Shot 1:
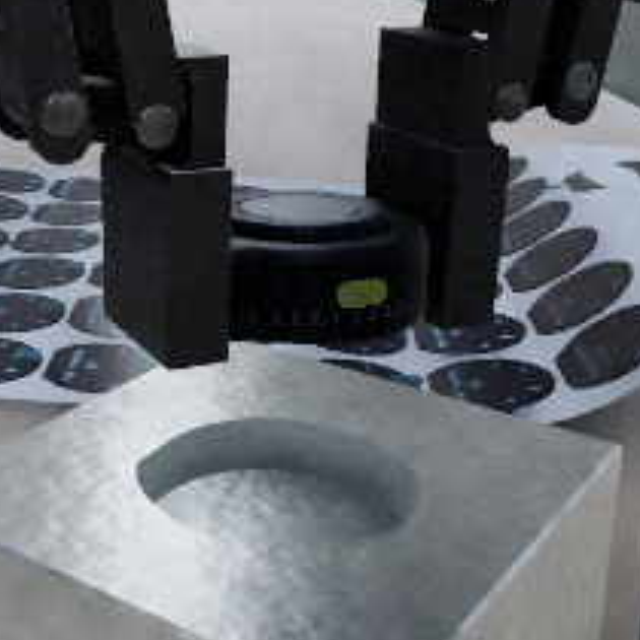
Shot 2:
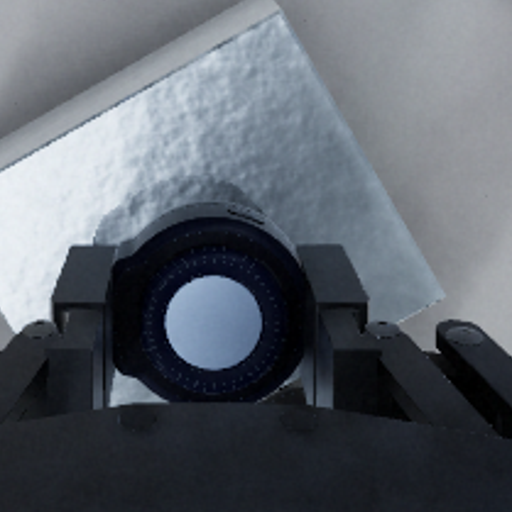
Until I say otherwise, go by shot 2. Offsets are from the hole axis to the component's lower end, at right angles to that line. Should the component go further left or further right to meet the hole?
left

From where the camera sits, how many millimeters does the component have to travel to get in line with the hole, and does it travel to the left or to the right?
2.9 mm, to the left

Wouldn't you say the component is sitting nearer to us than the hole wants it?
Yes

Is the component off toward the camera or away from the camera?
toward the camera

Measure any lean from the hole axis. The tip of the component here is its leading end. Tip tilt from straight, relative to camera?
3° away from the camera.
